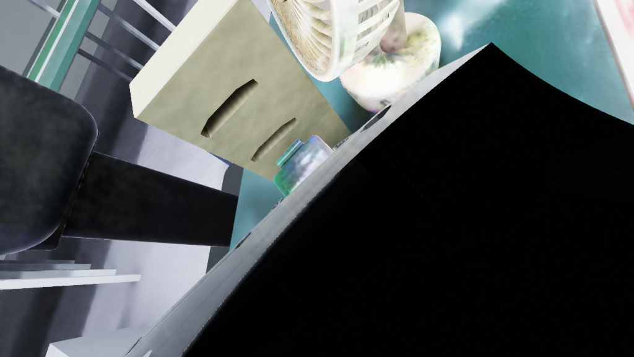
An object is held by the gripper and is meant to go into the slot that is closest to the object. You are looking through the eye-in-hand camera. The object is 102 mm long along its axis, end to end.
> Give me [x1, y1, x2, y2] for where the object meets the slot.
[230, 80, 330, 180]
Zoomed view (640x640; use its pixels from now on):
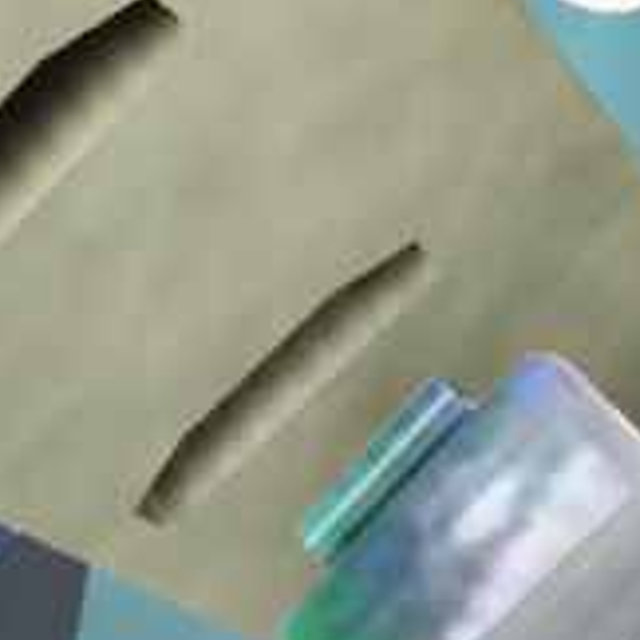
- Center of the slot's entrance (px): [279, 386]
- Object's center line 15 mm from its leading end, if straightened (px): [424, 532]
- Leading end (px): [372, 451]

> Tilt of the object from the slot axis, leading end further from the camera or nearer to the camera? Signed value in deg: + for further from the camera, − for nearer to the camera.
-3
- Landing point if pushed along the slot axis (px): [319, 370]
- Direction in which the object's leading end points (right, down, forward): [-0.59, -0.66, 0.47]

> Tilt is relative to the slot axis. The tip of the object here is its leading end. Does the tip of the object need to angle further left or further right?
Further right

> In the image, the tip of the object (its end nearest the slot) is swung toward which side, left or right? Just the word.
left
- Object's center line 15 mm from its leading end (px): [438, 527]
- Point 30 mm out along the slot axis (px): [376, 543]
